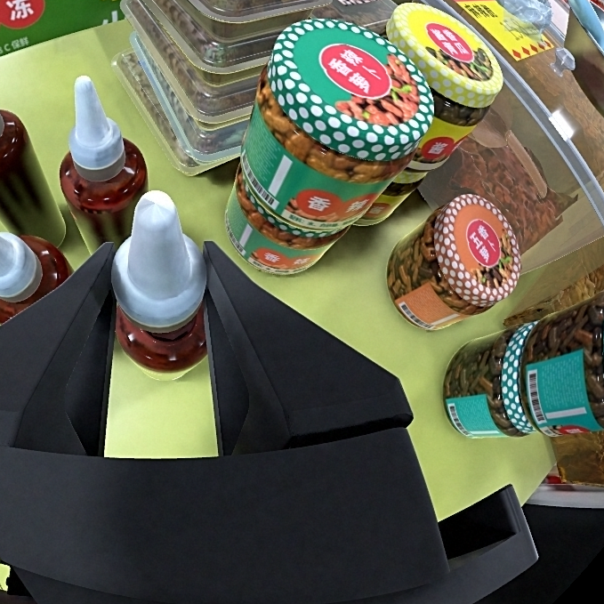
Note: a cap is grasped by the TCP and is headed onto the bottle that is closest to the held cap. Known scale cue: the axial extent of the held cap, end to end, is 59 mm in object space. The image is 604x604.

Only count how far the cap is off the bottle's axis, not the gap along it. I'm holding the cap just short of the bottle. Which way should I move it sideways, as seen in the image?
Right.
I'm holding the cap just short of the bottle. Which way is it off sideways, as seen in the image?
Left.
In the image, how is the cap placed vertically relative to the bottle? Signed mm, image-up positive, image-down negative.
-1.7 mm
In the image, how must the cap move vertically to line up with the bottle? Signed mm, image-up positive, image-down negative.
+1.7 mm
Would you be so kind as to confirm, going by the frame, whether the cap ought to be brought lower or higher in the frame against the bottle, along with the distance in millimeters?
Higher, 1.7 mm
